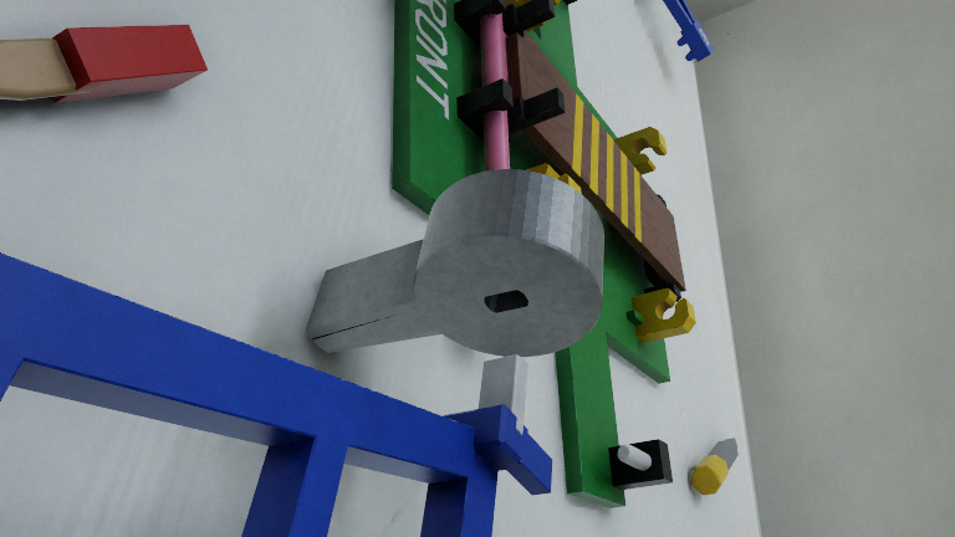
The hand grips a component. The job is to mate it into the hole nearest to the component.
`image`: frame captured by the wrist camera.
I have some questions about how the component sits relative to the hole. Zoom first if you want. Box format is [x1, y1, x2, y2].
[350, 140, 690, 480]
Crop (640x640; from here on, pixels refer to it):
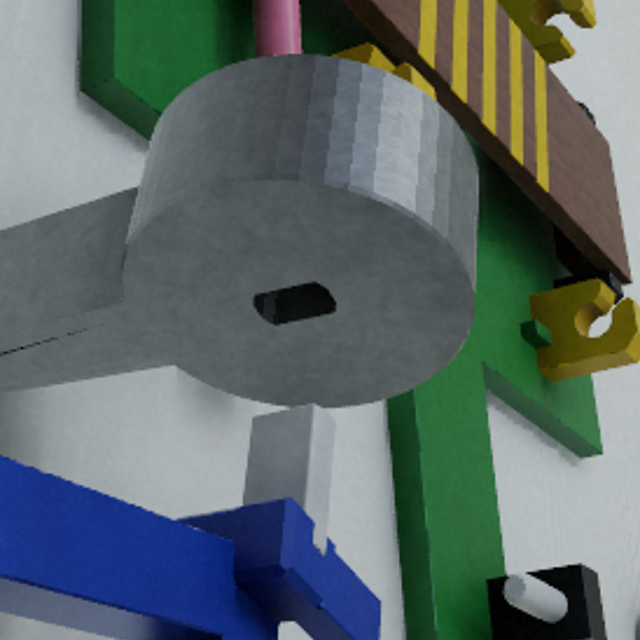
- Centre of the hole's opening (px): [294, 303]
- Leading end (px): [294, 421]
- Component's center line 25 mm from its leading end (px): [275, 605]
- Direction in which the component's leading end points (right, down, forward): [0.11, -0.76, 0.64]
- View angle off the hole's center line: 50°
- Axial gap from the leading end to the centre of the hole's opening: 20.1 mm
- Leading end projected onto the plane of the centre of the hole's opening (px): [309, 298]

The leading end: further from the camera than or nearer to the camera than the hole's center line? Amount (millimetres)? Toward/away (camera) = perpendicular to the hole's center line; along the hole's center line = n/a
Nearer, 1.5 mm

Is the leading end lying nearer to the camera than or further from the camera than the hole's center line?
Nearer

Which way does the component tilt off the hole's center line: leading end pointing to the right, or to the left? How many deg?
Left, 1°
